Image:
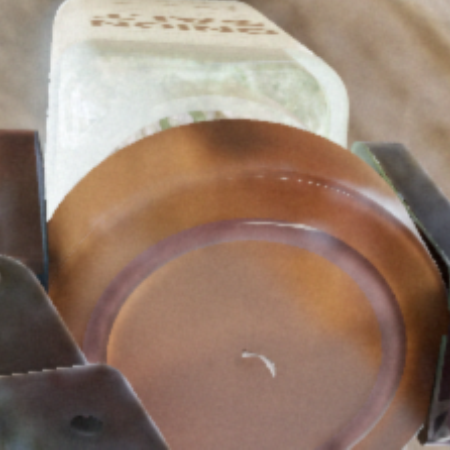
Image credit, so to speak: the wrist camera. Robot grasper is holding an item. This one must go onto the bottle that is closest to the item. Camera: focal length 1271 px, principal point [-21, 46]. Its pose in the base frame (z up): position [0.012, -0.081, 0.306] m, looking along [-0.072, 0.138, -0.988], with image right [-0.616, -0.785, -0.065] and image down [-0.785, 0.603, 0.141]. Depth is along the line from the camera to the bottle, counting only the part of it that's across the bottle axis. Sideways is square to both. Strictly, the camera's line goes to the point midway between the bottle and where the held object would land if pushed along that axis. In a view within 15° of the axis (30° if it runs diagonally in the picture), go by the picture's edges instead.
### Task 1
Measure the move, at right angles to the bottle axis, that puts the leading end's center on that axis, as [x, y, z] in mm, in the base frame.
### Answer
[0.4, -0.5, 0.0]
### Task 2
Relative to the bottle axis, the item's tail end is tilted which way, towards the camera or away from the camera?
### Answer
Away
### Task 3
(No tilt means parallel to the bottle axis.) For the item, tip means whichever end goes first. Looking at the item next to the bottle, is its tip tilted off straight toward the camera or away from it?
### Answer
Its tip is tilted off toward the camera.
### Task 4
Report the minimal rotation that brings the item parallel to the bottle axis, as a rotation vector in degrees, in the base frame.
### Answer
[7, 13, 0]
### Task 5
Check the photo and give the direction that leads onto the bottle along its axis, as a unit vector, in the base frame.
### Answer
[0.00, 0.00, -1.00]
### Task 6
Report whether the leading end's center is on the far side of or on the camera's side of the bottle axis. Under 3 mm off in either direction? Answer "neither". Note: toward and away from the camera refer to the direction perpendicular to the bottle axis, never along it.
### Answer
neither
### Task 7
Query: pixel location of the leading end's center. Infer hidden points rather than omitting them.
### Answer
[224, 293]
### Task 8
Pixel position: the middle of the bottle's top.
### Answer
[208, 242]
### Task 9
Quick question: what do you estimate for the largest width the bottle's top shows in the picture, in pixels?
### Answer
302 px
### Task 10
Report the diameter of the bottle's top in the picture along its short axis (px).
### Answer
287 px
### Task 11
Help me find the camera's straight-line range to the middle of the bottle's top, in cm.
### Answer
16.8 cm
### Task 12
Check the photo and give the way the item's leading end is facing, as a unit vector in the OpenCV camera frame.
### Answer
[0.01, -0.39, 0.92]
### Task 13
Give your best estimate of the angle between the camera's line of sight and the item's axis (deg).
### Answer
35 degrees
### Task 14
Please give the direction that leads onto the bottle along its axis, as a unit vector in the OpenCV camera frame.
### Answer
[0.07, -0.14, 0.99]
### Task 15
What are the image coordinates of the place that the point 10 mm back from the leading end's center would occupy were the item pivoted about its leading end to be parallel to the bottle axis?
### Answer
[236, 324]
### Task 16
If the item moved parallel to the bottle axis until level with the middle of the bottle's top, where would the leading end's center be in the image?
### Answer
[207, 247]
